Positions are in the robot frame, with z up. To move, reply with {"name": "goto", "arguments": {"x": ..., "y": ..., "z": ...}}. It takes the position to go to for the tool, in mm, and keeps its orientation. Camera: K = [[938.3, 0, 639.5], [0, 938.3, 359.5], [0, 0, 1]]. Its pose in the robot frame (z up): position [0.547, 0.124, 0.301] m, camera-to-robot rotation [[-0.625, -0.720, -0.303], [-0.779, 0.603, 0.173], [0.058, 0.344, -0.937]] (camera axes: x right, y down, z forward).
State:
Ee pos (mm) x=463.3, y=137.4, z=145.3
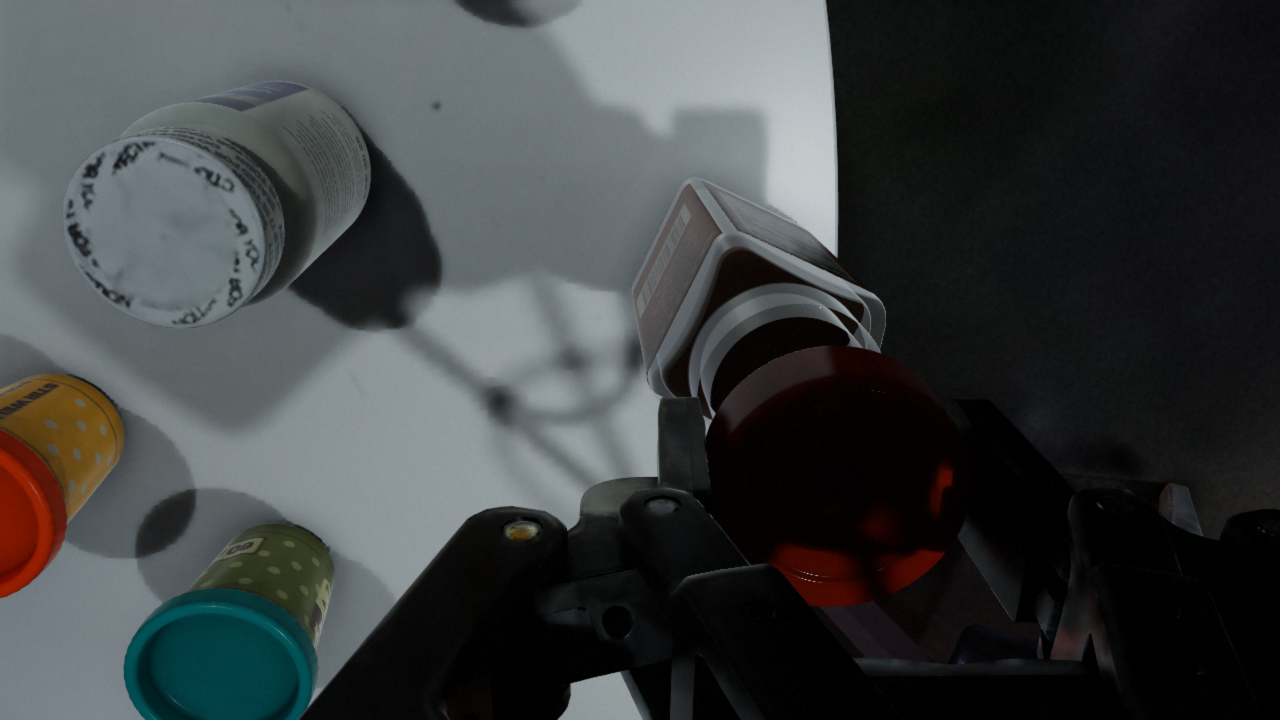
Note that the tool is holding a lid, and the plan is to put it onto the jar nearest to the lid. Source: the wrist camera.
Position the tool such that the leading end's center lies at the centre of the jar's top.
{"name": "goto", "arguments": {"x": 467.4, "y": 136.2, "z": 125.1}}
